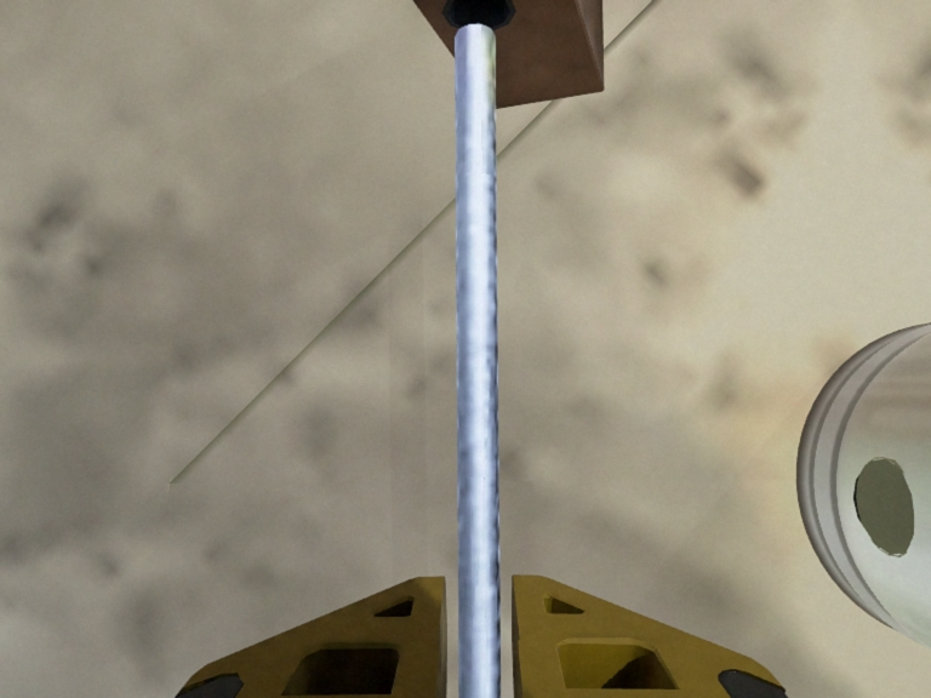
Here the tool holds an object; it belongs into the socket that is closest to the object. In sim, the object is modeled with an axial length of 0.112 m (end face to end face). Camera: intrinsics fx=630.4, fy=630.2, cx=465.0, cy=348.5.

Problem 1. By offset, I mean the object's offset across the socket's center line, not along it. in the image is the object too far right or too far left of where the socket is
too far left
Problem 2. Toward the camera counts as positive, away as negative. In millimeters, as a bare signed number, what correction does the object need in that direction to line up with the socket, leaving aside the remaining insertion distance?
1.5
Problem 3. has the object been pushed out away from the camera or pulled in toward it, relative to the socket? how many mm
pushed out away from the camera, 1.5 mm
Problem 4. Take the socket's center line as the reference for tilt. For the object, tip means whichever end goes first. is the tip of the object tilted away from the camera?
no
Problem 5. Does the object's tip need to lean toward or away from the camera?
It needs to lean away from the camera.
